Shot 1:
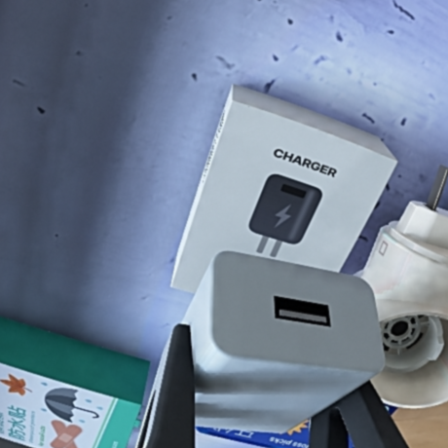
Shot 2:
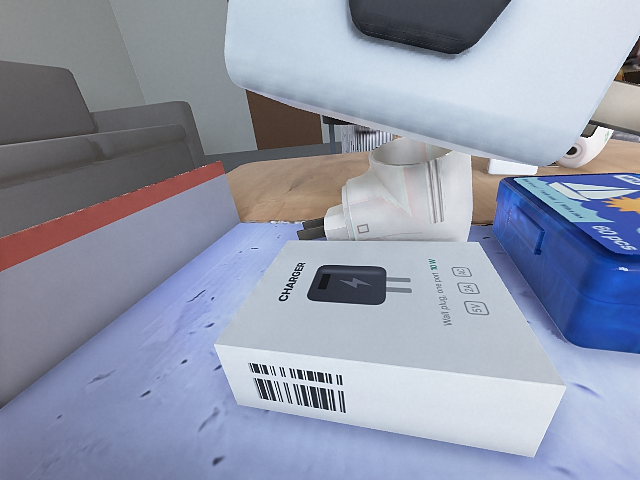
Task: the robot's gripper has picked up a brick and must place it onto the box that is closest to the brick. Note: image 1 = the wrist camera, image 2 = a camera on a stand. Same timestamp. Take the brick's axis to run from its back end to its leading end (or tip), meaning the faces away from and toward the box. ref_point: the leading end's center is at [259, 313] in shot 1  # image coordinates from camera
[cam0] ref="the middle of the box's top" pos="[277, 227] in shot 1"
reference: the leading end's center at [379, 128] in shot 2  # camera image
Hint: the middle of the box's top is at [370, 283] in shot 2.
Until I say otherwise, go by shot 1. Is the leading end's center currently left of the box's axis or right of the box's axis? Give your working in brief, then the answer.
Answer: Leading end at [259, 313], box at [277, 227]
Gap along the axis ≈ 43.7 mm
Pushed straight on, it lands at [255, 229]
Its miss has a component of 22.5 px left
Scale that way ≈ 2.99 px/mm
Offset = 22.5 / 2.99 = 7.5 mm
Answer: left

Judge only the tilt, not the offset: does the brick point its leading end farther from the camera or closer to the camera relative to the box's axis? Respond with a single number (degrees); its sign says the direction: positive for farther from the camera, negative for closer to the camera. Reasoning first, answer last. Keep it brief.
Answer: Leading end at [259, 313]
20 mm back along its center line: [261, 386]
If it were straight, that would be at [261, 370]
The difference has a component of 20.1 px farther from the camera
At about 2.87 px/mm, that's 20.1 / 2.87 = 7.0 mm
Its back end leans asin(7.0 / 20) = 20° that way, so its leading end points closer to the camera
Answer: -20
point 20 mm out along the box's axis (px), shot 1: [282, 260]
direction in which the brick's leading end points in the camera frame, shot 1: [0.02, -0.86, 0.51]
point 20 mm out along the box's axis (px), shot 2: [368, 222]
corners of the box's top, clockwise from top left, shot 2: [287, 239], [479, 241], [571, 389], [211, 345]
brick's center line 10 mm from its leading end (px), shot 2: [397, 72]
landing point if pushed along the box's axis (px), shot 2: [381, 298]

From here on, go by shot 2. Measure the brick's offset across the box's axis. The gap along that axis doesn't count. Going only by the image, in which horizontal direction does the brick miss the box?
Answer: Rightward

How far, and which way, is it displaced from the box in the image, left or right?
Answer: 2.9 mm right
